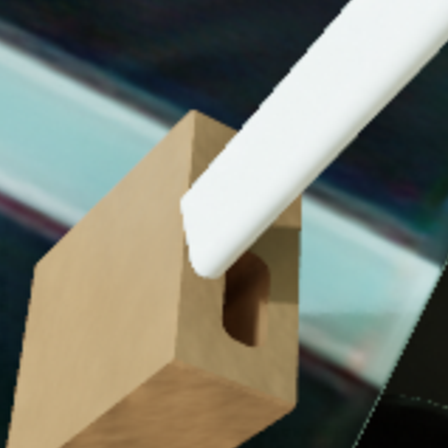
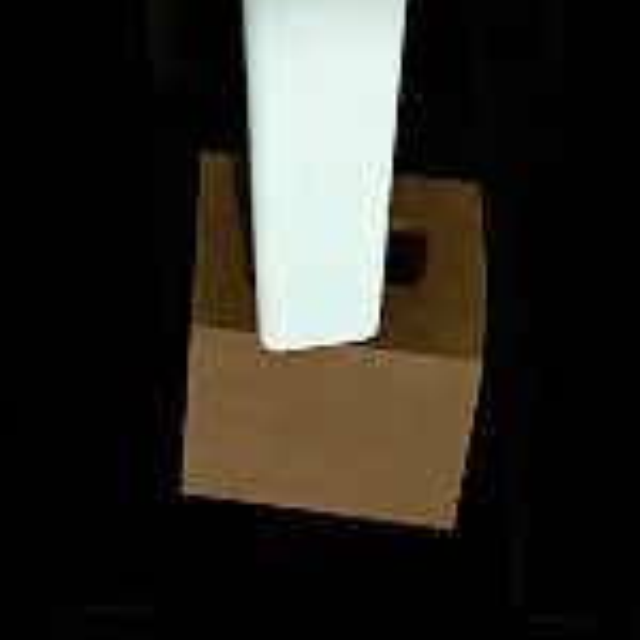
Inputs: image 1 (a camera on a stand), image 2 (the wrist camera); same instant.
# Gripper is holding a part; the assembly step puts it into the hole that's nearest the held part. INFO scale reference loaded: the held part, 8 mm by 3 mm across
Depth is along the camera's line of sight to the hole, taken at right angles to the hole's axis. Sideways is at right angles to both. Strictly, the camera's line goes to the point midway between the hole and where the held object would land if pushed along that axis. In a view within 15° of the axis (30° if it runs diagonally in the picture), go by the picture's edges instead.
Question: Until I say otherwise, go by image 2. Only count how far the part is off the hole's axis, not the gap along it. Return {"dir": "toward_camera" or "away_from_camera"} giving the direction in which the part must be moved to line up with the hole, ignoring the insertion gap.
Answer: {"dir": "away_from_camera"}

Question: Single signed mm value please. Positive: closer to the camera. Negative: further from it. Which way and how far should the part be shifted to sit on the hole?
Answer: -6.1

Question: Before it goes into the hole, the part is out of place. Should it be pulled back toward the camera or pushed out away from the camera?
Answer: Pushed out

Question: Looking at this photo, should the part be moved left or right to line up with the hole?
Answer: It should be moved right.

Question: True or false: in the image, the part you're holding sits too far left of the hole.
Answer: True

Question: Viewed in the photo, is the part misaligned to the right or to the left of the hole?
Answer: Left

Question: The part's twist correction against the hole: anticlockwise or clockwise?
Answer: The twist correction is clockwise.

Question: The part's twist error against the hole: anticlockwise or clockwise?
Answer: The twist error is anticlockwise.

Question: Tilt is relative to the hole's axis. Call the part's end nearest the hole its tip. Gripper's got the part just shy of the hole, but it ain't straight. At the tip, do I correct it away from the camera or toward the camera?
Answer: Toward

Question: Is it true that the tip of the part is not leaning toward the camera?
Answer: Yes
